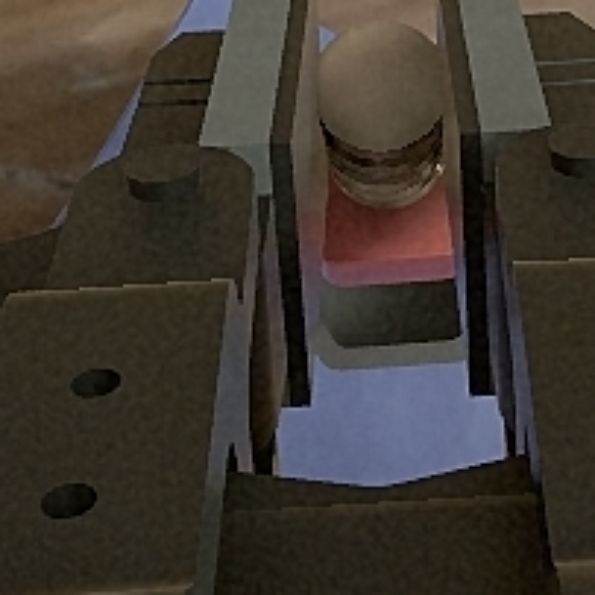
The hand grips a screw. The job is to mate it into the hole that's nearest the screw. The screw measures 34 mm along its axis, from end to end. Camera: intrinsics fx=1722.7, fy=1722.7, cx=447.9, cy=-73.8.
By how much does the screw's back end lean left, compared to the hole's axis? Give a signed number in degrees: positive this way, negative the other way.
-1

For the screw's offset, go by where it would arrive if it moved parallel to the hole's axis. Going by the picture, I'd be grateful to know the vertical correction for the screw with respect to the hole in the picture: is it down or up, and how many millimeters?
Down, 2 mm

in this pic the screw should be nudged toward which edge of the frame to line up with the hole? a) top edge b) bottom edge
b
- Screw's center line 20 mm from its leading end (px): [383, 126]
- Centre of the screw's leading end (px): [388, 181]
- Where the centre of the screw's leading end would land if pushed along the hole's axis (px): [393, 226]
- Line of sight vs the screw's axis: 15°
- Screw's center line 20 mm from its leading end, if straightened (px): [381, 123]
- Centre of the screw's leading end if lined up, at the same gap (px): [387, 198]
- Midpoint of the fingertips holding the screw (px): [380, 100]
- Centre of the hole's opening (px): [392, 242]
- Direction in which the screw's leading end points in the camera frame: [-0.01, 0.40, 0.92]

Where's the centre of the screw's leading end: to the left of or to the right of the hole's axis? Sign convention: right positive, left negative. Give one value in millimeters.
0
